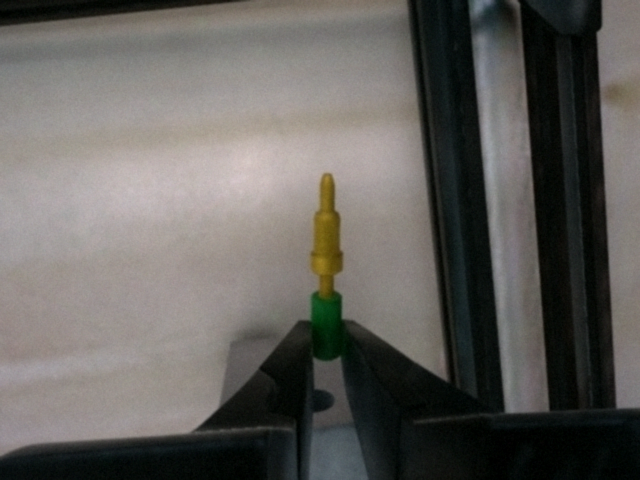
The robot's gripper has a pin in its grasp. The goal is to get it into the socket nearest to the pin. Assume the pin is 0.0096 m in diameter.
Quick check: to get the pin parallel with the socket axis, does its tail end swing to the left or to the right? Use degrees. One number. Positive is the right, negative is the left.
-1

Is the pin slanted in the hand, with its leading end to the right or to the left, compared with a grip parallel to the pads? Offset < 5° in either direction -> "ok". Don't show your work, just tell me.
ok

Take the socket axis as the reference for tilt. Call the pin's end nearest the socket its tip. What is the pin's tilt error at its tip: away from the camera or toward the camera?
The tip is off by 12° away from the camera.

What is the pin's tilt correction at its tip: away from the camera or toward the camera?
The tip needs 12° toward the camera.

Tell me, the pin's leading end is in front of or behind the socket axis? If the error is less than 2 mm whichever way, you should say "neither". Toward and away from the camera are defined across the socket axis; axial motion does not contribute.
in front

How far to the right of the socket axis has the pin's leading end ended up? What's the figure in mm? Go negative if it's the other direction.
4

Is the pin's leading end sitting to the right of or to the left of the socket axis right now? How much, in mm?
4 mm right

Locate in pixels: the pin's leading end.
(325, 352)

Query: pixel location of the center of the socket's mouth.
(314, 400)

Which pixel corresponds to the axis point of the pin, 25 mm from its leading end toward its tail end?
(326, 279)

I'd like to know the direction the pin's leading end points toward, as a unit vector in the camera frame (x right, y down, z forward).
[0.00, 0.96, 0.29]

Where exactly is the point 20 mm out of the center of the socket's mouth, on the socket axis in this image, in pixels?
(313, 341)

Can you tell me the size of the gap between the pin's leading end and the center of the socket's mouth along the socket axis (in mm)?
18

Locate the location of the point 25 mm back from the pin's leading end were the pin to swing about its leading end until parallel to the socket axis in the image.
(324, 274)

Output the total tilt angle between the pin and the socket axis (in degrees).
12
